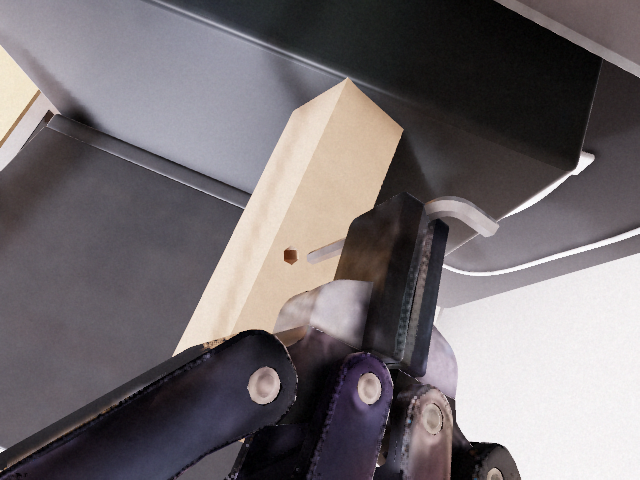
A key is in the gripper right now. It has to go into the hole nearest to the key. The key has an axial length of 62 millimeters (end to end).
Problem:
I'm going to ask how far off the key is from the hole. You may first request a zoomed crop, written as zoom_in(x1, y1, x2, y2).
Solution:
zoom_in(210, 190, 370, 350)
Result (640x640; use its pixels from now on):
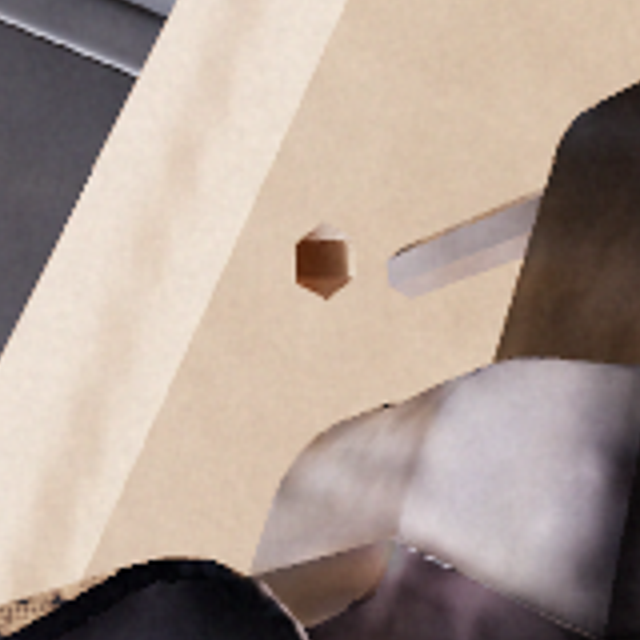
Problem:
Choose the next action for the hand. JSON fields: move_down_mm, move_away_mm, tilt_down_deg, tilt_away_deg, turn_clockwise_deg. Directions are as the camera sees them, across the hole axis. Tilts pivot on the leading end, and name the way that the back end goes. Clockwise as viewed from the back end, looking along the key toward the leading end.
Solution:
{"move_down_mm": -1.2, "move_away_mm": 8.8, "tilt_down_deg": 11, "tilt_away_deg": 1, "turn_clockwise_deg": 0}
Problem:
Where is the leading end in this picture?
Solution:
[407, 272]
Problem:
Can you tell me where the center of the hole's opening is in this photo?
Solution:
[325, 260]
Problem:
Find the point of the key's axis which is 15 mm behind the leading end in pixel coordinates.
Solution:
[508, 233]
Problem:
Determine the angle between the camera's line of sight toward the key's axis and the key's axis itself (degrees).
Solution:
33 degrees
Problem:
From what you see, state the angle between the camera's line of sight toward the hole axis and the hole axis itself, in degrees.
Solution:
29 degrees
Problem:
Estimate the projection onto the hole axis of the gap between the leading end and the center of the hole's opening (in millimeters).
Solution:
30 mm
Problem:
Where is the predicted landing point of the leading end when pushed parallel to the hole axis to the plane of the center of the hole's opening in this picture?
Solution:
[245, 274]
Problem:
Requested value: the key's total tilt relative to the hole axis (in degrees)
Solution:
11 degrees
